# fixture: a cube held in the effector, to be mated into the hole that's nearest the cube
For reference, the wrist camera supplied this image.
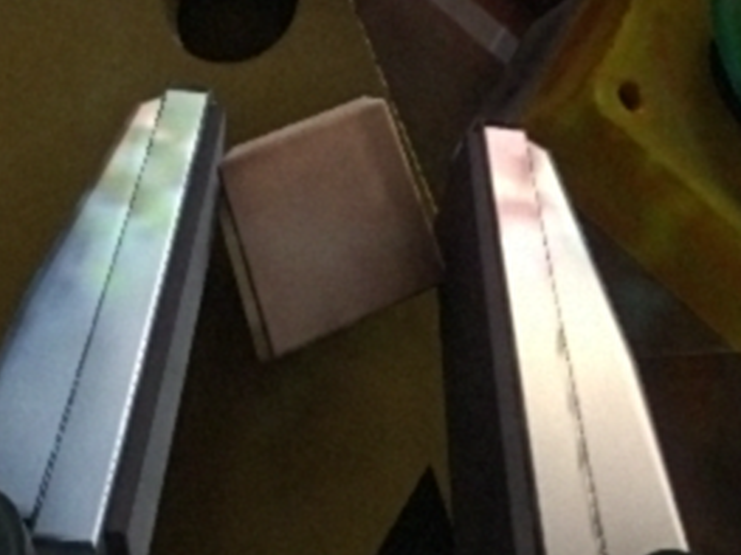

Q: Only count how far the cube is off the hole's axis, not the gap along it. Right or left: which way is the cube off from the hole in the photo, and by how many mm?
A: Right, 2 mm

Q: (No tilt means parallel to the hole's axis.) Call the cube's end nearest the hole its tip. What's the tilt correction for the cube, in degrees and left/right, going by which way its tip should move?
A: 4° right

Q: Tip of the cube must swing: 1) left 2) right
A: 2

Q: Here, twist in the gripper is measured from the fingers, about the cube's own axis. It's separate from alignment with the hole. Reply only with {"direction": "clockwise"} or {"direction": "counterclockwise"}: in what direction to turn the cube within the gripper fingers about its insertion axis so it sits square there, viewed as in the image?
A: {"direction": "clockwise"}

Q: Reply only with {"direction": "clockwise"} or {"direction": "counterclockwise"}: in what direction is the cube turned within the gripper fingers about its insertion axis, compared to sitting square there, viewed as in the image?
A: {"direction": "counterclockwise"}

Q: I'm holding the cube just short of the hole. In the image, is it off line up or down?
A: up

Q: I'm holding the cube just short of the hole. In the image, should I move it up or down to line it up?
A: down

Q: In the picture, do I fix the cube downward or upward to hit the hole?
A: Fix it downward in the picture.

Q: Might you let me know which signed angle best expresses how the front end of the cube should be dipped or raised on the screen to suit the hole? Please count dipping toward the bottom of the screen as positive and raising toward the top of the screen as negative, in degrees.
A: +9°

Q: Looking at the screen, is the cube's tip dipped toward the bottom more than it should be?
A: No

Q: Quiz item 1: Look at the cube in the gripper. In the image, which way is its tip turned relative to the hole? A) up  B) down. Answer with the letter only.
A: A
